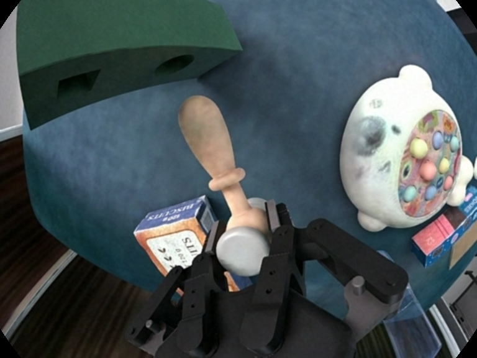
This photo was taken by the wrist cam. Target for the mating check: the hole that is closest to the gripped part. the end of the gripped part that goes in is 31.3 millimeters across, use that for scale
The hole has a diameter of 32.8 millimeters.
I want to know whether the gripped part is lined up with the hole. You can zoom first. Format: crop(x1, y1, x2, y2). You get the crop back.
crop(80, 0, 320, 240)
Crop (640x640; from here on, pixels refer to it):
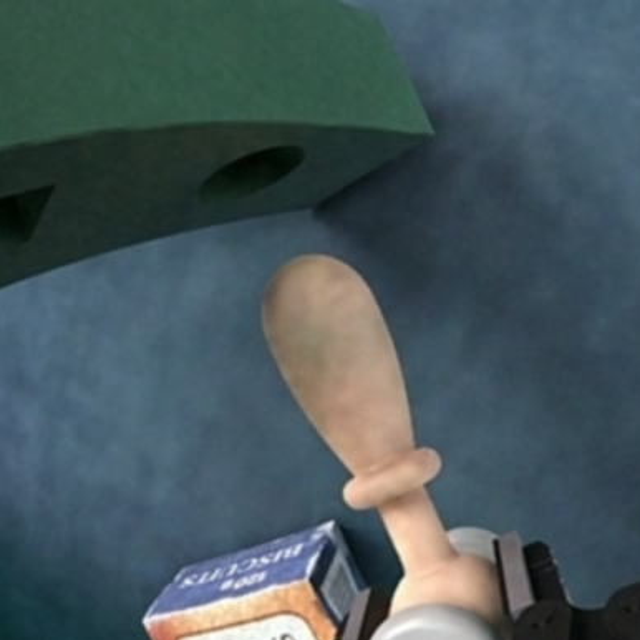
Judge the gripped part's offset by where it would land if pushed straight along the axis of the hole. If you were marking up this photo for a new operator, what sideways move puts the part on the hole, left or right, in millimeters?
Left, 2.3 mm
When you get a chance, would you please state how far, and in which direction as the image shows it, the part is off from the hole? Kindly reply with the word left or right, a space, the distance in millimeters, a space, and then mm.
right 2.3 mm
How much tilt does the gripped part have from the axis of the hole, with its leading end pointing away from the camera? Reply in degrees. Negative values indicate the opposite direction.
+14
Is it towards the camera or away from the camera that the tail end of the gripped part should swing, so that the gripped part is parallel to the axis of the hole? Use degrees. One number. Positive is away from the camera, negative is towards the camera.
+14
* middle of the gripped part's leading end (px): (295, 262)
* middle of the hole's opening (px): (250, 175)
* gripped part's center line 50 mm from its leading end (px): (366, 422)
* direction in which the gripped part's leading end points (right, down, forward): [-0.41, -0.91, -0.09]
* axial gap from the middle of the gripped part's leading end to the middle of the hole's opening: 28.1 mm
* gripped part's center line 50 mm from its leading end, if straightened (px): (364, 420)
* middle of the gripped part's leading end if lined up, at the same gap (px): (287, 263)
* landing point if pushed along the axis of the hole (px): (259, 176)
